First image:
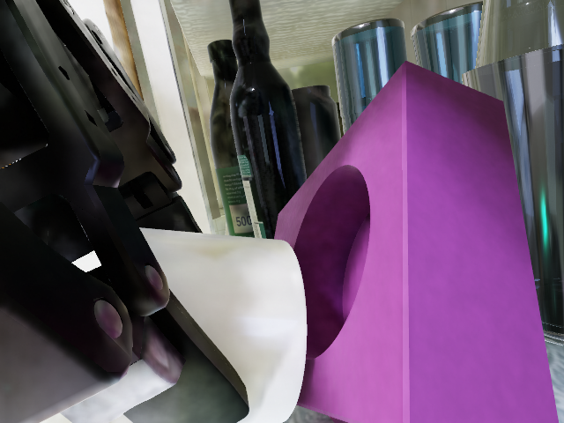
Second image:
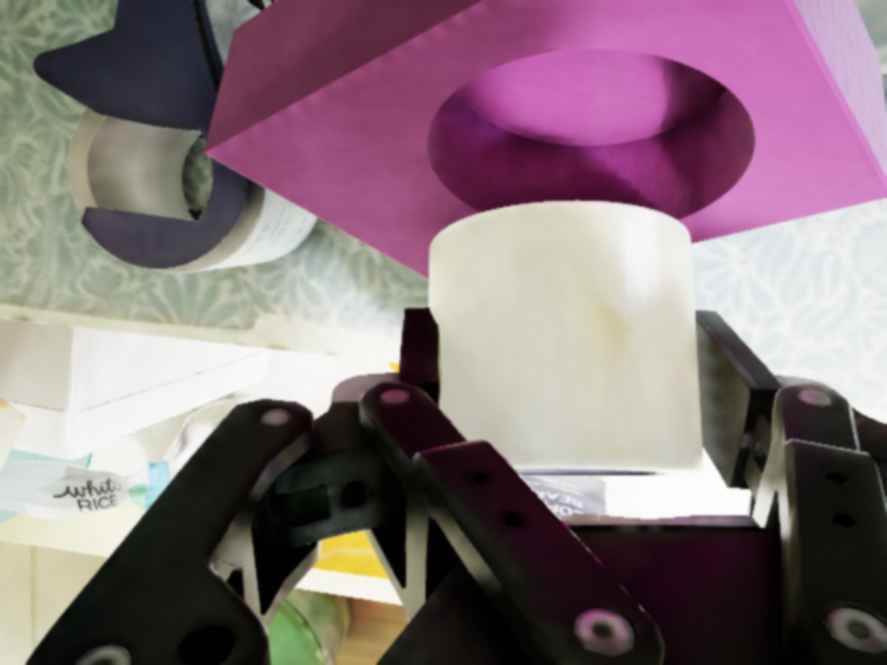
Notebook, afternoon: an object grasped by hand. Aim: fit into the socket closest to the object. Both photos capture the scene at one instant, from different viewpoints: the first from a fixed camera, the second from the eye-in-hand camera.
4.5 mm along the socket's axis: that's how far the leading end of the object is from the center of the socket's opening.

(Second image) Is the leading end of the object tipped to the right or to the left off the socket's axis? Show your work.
Leading end at (557, 245)
50 mm back along its center line: (562, 471)
If it were straight, that would be at (544, 467)
The difference has a component of 17.6 px to the right
At about 4.91 px/mm, that's 17.6 / 4.91 = 3.6 mm
Its tail end leans asin(3.6 / 50) = 4° that way, so its leading end points to the left
=> left
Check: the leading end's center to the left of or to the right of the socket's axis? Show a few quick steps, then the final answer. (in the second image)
Leading end at (557, 245), socket at (584, 160)
Gap along the axis ≈ 4.5 mm
Pushed straight in, it lands at (558, 227)
Its miss has a component of 22.9 px to the left
Scale that way ≈ 4.85 px/mm
Offset = 22.9 / 4.85 = 4.7 mm
=> left
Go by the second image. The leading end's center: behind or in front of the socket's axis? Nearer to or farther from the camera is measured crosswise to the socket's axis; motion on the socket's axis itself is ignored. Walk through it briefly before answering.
The second image: leading end at (557, 245), socket at (584, 160)
The first image: leading end at (278, 324), socket at (319, 256)
Let g be the gap along the axis, d the offset away from the second image's camera, and s the offset to the right in the second image
s ≈ -4.7 mm
In the second image it looks 18.7 mm out along the axis: 0.83 g + 0.55 d + 0.01 s = 18.7
In the first image it looks 25.5 mm across the axis (down is positive): 0.98 d + 0.22 s = 25.5
Solving: g = 4.6 mm, d = 27.1 mm
=> behind
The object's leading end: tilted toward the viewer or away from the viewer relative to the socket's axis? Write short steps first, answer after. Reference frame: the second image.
If it were straight, the object would be seen about 63° from end-on
It's seen about 72° from end-on
Its tail end leans 72 - 63 = 9° away from the viewer, so its leading end points toward the viewer
=> toward
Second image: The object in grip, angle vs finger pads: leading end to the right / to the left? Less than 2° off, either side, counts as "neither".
neither
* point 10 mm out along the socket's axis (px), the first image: (290, 249)
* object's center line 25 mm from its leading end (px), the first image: (203, 323)
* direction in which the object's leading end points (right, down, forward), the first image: [0.96, 0.10, 0.27]
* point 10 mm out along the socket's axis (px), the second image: (582, 205)
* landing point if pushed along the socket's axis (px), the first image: (290, 327)
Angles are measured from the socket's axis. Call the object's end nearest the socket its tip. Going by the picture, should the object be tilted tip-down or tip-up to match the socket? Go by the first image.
tip-down
